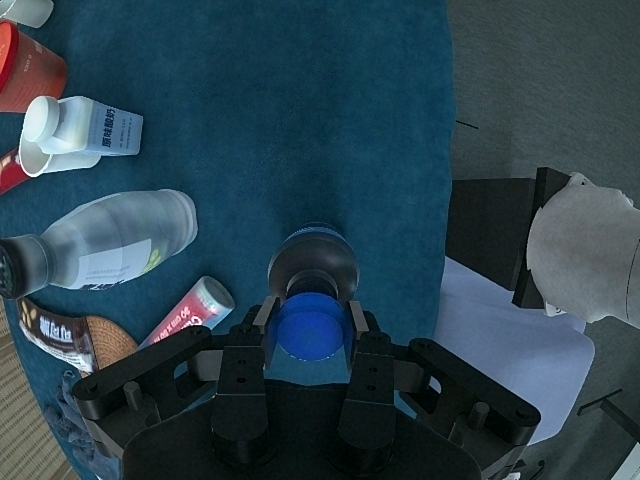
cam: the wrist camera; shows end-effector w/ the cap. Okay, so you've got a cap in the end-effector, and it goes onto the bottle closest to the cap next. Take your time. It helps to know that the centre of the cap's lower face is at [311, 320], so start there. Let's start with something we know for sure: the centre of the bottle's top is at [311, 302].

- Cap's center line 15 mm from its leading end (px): [310, 336]
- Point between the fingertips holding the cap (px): [311, 321]
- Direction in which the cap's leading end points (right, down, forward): [0.00, -0.29, 0.96]
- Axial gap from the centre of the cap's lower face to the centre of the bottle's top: 8 mm
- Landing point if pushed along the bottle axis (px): [311, 313]
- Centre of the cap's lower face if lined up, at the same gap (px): [311, 307]
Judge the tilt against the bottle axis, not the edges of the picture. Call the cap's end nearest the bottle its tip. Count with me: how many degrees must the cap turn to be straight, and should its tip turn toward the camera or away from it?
7 degrees, away from the camera.
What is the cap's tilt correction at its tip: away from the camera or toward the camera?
The tip needs 7° away from the camera.
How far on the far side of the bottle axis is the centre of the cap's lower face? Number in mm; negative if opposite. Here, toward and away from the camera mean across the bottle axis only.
7
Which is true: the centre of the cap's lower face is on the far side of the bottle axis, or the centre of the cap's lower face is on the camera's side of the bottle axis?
Far side
